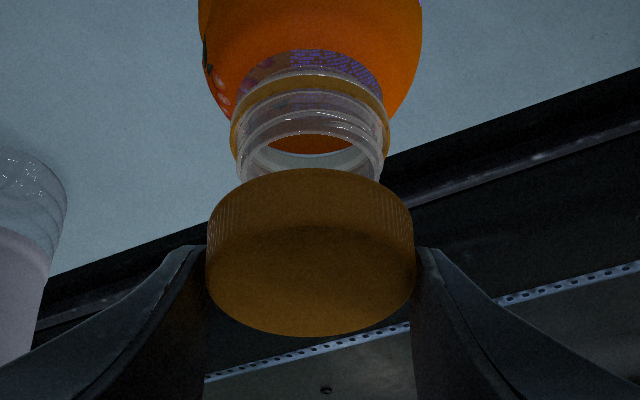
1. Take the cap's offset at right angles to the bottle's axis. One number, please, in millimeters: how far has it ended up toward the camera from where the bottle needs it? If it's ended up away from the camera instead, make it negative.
+19 mm
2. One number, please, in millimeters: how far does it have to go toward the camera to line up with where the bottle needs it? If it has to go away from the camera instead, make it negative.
-19 mm
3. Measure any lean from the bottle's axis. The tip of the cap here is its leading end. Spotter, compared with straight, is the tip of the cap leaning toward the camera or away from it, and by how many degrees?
Away from the camera, 2°
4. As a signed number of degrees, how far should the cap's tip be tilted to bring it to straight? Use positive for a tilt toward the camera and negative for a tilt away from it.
+2°
